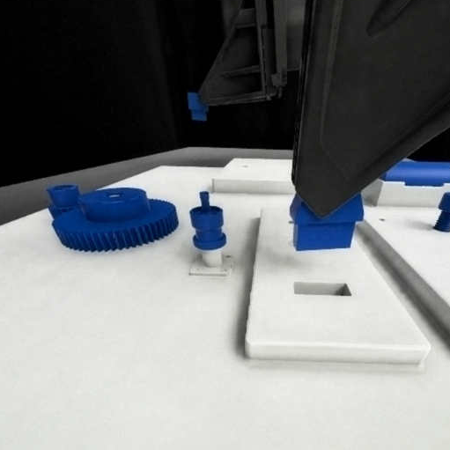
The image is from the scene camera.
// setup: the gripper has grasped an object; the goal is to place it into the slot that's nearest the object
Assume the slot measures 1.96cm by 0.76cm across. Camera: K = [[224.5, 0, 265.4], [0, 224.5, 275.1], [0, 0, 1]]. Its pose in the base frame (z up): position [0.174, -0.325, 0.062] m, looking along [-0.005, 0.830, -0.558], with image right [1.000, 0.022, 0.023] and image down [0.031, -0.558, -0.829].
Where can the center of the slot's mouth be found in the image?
(321, 288)
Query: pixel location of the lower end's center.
(320, 245)
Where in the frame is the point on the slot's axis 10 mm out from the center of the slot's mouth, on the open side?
(326, 263)
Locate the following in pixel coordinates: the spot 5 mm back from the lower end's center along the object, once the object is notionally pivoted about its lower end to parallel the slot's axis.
(323, 231)
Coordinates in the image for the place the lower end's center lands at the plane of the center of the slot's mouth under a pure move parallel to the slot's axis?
(314, 278)
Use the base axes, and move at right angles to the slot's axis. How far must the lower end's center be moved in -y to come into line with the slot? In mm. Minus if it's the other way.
5.8
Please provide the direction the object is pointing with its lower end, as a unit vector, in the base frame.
[0.04, 0.00, -1.00]
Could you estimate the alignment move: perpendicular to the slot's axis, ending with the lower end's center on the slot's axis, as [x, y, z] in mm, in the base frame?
[1.3, -5.8, 0.0]
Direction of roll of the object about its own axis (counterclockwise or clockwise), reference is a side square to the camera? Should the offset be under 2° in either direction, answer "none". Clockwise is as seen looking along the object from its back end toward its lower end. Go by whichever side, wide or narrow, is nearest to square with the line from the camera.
counterclockwise
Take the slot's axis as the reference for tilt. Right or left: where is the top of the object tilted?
left
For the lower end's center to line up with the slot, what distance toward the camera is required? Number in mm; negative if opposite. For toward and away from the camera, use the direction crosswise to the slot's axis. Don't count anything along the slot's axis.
5.2
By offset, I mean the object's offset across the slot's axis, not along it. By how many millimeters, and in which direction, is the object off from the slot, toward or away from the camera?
5.2 mm away from the camera
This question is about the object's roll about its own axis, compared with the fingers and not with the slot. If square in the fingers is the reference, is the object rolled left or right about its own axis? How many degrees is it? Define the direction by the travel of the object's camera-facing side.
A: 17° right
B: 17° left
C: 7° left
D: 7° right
D
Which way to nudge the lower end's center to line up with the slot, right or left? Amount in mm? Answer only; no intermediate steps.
right, 2.8 mm
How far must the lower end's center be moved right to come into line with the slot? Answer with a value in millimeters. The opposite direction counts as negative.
2.8
